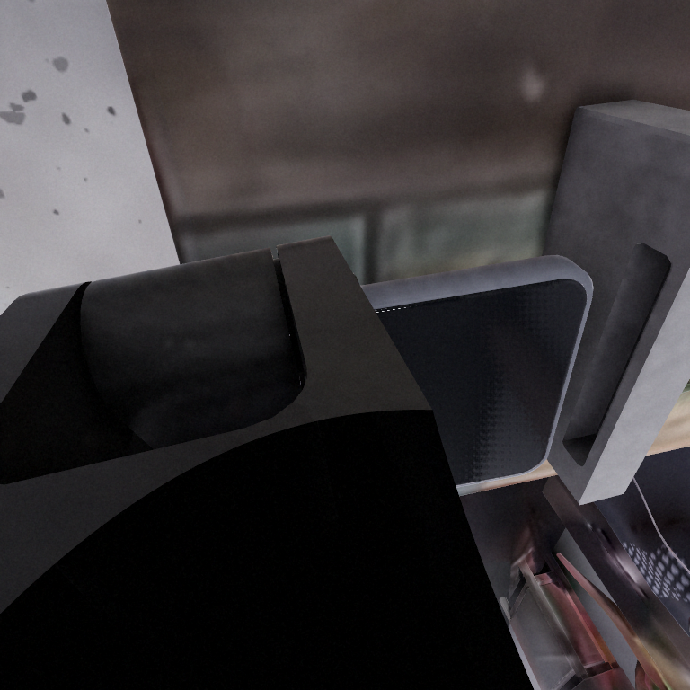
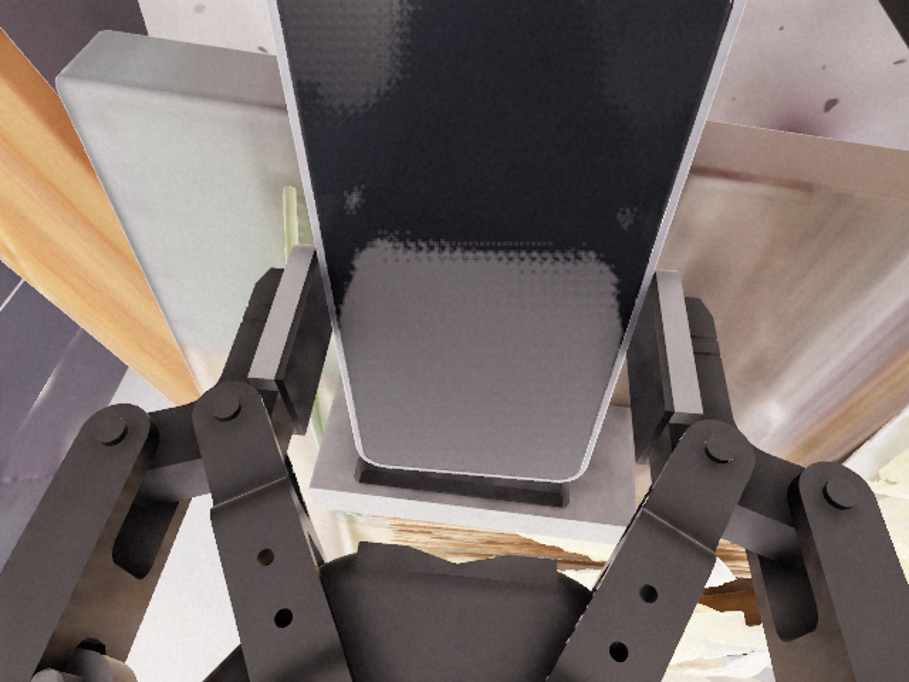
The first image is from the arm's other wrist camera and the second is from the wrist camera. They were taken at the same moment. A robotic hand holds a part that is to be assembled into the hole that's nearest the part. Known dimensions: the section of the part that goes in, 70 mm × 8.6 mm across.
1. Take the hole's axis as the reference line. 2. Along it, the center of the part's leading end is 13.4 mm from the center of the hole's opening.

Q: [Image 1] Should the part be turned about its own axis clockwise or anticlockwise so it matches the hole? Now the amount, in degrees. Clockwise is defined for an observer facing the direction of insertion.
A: 1° clockwise
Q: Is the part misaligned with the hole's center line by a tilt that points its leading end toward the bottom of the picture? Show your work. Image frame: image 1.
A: Leading end at (562, 377)
30 mm back along its center line: (450, 397)
If it were straight, that would be at (454, 401)
The difference has a component of 5.0 px toward the top of the picture
At about 3.98 px/mm, that's 5.0 / 3.98 = 1.3 mm
Its tail end leans asin(1.3 / 30) = 2° that way, so its leading end points toward the bottom of the picture
Answer: Yes
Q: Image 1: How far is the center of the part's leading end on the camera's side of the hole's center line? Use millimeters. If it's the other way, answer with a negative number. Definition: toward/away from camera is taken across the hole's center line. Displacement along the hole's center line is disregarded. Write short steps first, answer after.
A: Image 1: leading end at (562, 377), hole at (605, 372)
Image 2: leading end at (469, 464), hole at (461, 480)
Let g be the gap along the axis, d the offset away from image 1's camera, and s the offset downward in image 1
s ≈ -1.0 mm
In image 1 it looks 9.7 mm out along the axis: 0.8 g + 0.6 d = 9.7
In image 2 it looks 2.0 mm across the axis (right is positive): -0.75 d - 0.66 s = 2.0
Solving: g = 13.5 mm, d = -1.8 mm
Answer: 1.8
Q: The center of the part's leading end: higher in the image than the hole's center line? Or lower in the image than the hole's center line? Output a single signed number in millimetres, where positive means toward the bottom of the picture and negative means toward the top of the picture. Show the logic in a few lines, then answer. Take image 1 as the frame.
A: Leading end at (562, 377), hole at (605, 372)
Gap along the axis ≈ 13.4 mm
Pushed straight in, it lands at (608, 367)
Its miss has a component of 4.0 px toward the top of the picture
Scale that way ≈ 3.83 px/mm
Offset = 4.0 / 3.83 = 1.0 mm
Answer: -1.0
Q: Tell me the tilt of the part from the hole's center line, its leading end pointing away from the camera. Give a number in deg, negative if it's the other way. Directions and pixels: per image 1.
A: -4
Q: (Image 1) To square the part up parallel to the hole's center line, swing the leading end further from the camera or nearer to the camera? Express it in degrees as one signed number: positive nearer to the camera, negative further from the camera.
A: -4
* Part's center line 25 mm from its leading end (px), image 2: (472, 420)
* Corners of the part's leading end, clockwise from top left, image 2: (376, 445), (566, 461), (567, 485), (371, 467)
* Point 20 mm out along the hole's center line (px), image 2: (464, 453)
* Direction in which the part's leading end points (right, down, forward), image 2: [-0.02, 0.66, 0.75]
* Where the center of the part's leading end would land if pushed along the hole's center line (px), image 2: (467, 482)
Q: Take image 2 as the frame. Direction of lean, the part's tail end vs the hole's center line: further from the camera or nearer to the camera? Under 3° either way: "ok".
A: Further
